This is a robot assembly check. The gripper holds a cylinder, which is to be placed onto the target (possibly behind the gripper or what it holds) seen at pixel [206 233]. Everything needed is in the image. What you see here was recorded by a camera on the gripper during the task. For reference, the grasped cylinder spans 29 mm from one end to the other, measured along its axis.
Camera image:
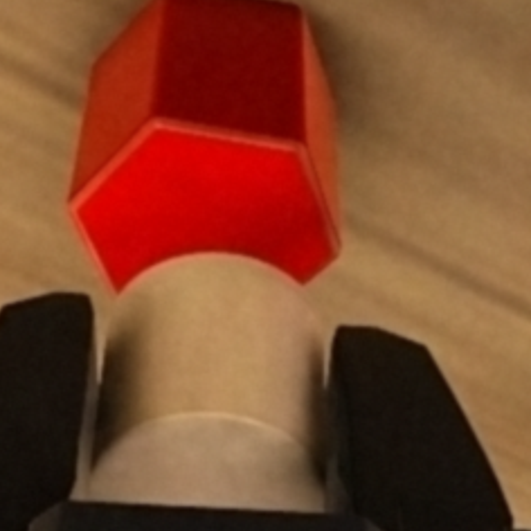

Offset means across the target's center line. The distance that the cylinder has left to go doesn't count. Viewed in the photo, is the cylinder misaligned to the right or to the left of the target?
Right
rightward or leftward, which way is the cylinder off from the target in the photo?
rightward
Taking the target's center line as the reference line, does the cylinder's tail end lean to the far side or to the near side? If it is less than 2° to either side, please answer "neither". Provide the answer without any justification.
neither
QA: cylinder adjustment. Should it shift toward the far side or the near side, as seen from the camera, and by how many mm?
Far side, 5 mm
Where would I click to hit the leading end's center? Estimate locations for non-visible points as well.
x=215, y=332
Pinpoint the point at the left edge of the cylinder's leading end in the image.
x=108, y=325
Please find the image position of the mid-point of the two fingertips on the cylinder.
x=214, y=360
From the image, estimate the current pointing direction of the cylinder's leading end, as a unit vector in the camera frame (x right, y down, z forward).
[0.03, -0.71, 0.70]
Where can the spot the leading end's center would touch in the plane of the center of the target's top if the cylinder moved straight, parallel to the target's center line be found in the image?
x=222, y=207
